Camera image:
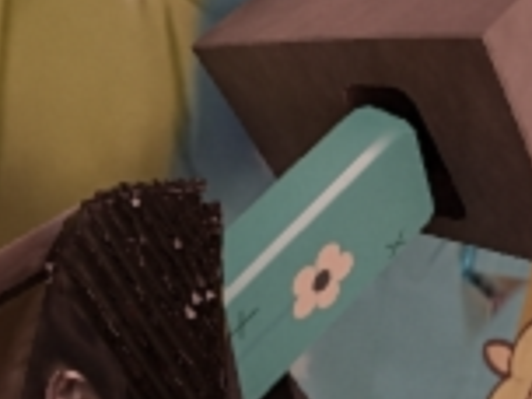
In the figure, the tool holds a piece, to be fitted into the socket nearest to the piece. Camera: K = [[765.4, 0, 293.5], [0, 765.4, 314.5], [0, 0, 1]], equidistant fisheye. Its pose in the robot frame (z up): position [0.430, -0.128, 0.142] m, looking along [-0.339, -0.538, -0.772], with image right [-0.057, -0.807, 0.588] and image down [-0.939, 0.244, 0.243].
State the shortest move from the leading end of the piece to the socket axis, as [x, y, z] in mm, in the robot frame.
[0.2, 0.1, 0.1]

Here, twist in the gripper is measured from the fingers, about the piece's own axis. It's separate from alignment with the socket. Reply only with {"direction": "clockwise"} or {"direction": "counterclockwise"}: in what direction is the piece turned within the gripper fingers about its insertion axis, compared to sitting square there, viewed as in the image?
{"direction": "clockwise"}

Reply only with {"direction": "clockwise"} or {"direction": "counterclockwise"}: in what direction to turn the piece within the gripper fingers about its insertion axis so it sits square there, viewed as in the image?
{"direction": "counterclockwise"}

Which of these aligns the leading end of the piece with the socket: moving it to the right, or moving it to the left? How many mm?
0 mm

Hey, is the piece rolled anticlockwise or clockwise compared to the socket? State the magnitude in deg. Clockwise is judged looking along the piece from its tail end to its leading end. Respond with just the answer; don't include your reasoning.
16° clockwise

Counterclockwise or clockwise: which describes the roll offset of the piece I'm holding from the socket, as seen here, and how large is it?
Clockwise, 16°.

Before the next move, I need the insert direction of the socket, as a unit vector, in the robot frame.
[0.54, -0.84, 0.00]
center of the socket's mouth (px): (405, 153)
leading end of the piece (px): (403, 156)
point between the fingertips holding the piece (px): (230, 334)
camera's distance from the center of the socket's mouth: 12.6 cm
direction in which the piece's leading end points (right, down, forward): [0.68, -0.70, 0.23]

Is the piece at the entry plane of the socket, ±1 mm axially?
yes
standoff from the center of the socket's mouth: 1 mm
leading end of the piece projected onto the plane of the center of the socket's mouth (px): (405, 154)
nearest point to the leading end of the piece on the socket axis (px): (403, 156)
